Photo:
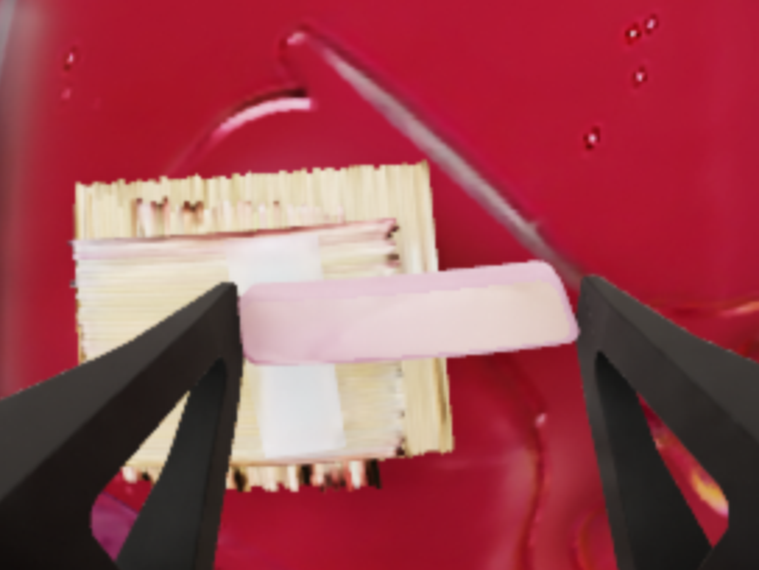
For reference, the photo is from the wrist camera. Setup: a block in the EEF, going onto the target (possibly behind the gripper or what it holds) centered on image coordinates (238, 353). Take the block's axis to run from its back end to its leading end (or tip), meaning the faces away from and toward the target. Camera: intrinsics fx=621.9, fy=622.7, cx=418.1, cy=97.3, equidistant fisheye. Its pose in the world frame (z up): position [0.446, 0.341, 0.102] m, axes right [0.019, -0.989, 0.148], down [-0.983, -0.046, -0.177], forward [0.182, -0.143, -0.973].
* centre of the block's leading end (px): (407, 309)
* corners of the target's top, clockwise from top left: (66, 231), (398, 215), (419, 456), (96, 467)
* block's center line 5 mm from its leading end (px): (406, 317)
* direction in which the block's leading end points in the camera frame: [0.01, 0.01, 1.00]
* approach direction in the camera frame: [-0.15, 0.18, 0.97]
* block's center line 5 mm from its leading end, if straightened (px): (410, 313)
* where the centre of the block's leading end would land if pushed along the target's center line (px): (402, 303)
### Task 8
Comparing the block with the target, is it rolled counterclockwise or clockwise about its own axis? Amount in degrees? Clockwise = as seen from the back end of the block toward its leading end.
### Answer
1 degree counterclockwise
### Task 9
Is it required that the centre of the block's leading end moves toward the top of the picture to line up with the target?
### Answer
no
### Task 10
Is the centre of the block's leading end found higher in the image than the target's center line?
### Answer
yes
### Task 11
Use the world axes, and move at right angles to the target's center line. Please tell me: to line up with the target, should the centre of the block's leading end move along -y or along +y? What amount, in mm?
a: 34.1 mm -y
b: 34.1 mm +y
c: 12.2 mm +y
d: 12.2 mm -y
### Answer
b
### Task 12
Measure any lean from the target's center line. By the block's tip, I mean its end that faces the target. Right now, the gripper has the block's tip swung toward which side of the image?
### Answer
Right
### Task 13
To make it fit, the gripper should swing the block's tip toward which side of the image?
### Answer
Left
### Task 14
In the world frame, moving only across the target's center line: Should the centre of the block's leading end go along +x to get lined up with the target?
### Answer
no
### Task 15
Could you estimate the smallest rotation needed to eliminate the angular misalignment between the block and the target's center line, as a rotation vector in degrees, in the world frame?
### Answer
[9, 10, 0]
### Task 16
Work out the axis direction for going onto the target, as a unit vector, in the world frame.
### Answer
[0.00, 0.00, -1.00]
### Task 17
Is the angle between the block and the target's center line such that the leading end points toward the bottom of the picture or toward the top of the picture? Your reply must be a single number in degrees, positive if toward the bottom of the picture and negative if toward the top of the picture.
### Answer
-10
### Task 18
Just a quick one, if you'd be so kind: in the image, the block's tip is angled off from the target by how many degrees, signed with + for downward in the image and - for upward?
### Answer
-10°
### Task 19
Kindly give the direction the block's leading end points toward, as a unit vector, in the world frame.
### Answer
[0.17, -0.15, -0.97]
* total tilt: 13 degrees
